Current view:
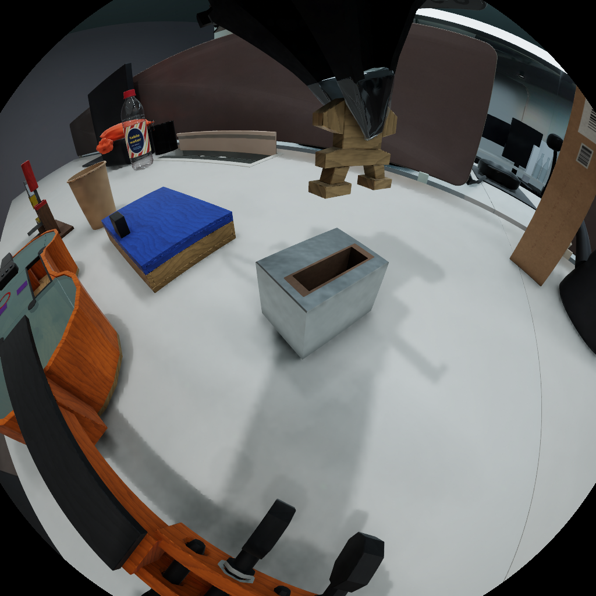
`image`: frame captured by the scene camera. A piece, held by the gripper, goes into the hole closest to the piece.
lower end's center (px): (354, 188)
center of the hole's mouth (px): (332, 266)
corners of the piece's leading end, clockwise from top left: (307, 192), (374, 182), (390, 188), (325, 199)
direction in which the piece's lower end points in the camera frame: [-0.01, 0.74, 0.67]
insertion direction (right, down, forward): [-0.03, 0.67, 0.74]
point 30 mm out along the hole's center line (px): (339, 223)

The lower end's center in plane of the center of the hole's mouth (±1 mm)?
no
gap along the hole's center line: 52.3 mm
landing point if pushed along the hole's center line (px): (339, 271)
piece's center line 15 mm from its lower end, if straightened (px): (358, 158)

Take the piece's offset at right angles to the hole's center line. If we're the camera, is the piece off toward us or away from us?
toward us

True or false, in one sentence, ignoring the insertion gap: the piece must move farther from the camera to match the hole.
True, it must move farther from the camera.

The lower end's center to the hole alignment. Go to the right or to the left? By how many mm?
4.4 mm left

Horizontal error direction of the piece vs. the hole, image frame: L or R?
R

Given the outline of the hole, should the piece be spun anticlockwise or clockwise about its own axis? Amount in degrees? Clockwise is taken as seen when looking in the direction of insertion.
2° anticlockwise

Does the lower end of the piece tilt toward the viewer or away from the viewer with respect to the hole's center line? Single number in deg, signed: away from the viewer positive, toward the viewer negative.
-5

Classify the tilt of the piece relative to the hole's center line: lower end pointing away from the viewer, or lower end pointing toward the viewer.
toward
